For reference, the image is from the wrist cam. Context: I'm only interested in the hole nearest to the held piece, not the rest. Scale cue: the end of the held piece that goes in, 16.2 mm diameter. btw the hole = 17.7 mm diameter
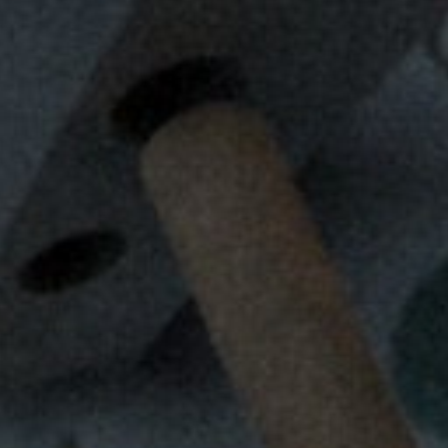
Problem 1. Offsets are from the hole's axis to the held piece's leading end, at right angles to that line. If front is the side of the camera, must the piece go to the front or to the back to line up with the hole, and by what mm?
To the front, 5 mm.
